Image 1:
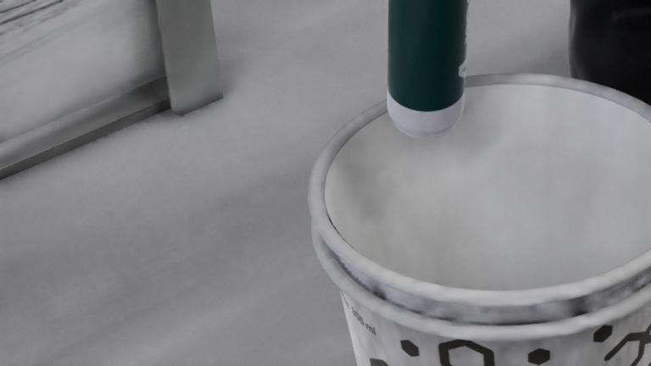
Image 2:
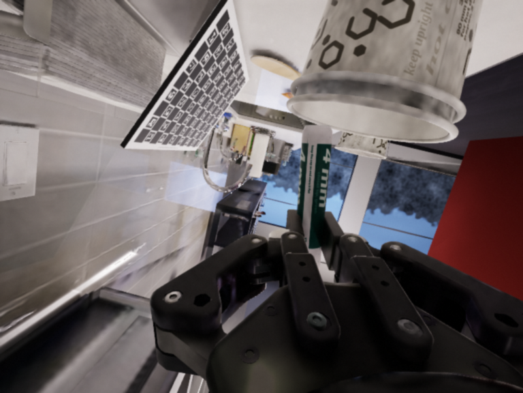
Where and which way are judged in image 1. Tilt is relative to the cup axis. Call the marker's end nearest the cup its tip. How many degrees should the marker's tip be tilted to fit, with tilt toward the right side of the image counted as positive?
3.9°
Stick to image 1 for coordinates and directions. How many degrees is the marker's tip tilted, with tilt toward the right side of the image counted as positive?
-3.9°
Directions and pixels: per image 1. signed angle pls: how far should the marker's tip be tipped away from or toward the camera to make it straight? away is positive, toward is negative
-11.0°
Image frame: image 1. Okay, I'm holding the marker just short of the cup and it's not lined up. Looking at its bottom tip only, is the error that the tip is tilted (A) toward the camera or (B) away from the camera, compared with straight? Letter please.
B
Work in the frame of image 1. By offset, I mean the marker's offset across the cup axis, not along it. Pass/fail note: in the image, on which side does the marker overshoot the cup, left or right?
Left
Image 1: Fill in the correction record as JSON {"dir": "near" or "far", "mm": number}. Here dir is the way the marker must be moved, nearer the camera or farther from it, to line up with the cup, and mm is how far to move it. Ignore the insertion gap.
{"dir": "near", "mm": 16.7}
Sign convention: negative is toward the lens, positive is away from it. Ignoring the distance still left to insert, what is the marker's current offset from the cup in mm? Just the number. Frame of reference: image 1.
16.7
